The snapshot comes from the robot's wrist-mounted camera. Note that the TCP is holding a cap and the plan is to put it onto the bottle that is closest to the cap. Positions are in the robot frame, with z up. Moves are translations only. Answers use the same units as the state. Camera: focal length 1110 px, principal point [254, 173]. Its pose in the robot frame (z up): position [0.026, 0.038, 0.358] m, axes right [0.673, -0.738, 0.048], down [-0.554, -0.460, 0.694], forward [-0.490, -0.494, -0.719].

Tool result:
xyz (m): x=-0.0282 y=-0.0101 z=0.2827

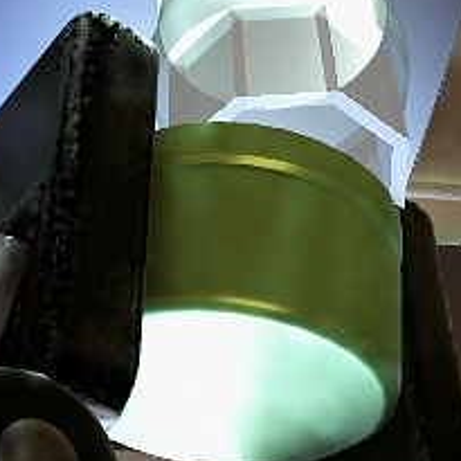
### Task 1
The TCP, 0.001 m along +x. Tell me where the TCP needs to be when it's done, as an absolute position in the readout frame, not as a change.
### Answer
x=-0.0272 y=-0.0101 z=0.2827
